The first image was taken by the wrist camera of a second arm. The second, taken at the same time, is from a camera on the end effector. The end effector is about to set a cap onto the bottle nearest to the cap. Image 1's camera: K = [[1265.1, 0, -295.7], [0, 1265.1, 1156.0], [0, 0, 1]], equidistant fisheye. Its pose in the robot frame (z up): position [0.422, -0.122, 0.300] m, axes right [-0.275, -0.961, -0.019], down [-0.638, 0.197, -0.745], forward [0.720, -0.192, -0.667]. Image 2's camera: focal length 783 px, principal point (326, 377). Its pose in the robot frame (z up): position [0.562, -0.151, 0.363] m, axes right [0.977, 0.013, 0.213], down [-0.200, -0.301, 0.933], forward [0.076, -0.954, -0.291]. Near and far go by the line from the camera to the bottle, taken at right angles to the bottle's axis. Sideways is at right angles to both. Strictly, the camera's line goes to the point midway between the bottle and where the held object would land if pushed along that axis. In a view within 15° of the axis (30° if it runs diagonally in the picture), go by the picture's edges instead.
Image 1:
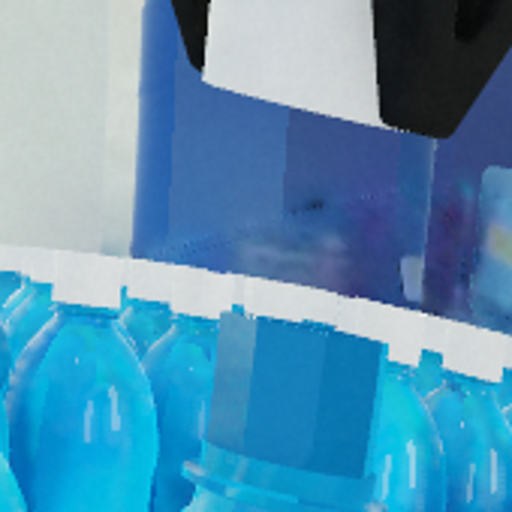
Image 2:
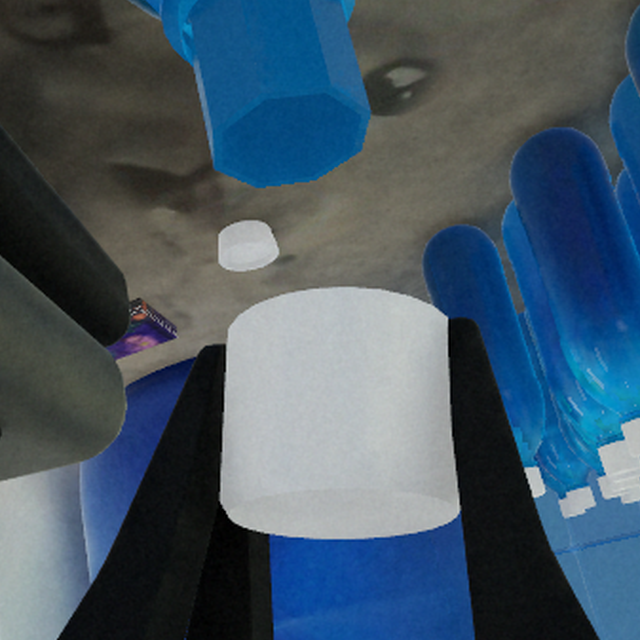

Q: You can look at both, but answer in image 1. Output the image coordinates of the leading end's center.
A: (312, 102)
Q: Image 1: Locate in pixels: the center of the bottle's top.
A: (306, 326)
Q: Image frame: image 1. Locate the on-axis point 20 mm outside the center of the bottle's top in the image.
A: (318, 197)
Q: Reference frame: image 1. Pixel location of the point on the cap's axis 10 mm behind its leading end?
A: (320, 39)
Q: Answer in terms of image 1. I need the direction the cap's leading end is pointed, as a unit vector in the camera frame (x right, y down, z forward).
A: [0.04, 0.58, 0.82]
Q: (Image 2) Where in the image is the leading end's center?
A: (340, 342)
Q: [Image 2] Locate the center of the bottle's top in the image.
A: (291, 141)
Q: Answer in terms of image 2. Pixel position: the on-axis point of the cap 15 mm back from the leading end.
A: (342, 447)
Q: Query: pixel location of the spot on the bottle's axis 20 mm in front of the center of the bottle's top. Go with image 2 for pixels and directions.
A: (318, 258)
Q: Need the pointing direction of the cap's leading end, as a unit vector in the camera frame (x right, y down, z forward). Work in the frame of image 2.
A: [-0.01, -0.92, 0.38]
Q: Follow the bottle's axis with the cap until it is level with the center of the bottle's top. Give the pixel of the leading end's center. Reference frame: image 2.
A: (290, 131)
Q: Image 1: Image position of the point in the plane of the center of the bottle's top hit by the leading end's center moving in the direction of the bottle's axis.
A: (293, 323)
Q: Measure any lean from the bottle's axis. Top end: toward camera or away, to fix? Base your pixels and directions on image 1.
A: away
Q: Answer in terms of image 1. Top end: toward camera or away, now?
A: toward
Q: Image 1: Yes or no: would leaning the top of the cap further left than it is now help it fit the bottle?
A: yes
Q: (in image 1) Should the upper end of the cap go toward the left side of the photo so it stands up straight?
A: Yes
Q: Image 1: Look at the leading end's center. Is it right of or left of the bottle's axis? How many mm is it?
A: 1.9 mm left
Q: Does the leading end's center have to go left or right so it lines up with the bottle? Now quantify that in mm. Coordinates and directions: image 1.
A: 1.9 mm right
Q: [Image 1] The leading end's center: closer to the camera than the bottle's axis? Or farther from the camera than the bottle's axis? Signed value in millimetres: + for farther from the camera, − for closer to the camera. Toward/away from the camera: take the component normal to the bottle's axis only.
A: -1.6
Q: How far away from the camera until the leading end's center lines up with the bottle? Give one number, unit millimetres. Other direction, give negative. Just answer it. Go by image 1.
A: 1.6
